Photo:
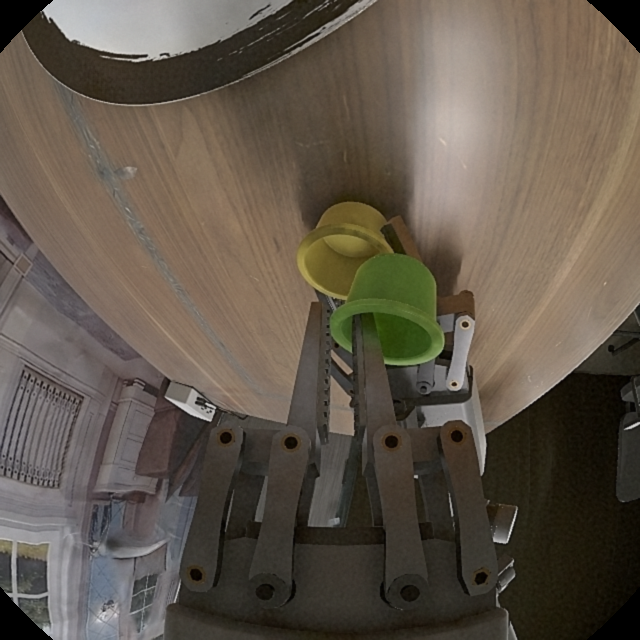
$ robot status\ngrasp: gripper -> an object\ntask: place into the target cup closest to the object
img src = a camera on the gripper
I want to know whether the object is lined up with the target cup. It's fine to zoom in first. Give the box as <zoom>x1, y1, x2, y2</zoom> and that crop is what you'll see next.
<zoom>170, 50, 530, 410</zoom>
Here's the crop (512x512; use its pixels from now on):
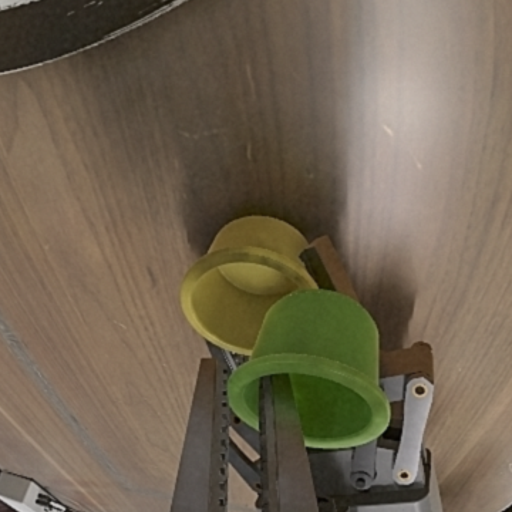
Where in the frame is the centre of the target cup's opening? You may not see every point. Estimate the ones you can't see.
[249, 310]
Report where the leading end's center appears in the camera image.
[322, 326]
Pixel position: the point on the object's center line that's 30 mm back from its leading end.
[308, 400]
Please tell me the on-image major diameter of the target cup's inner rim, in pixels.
120 px
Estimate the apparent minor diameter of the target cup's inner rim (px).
84 px
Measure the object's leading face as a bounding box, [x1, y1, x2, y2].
[270, 288, 374, 358]
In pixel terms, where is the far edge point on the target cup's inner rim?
[247, 349]
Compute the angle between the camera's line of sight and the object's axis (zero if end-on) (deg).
50°
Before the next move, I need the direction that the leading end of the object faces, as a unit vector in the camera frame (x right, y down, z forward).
[0.28, -0.83, 0.48]
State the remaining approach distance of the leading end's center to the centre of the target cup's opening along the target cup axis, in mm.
9.2 mm
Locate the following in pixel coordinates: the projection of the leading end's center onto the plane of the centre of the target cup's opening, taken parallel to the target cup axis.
[322, 307]
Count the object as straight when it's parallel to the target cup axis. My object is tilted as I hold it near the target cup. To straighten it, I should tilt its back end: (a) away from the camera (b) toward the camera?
b
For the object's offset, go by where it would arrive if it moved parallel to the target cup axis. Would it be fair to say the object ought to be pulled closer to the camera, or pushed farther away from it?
pushed
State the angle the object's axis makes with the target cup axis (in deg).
6°
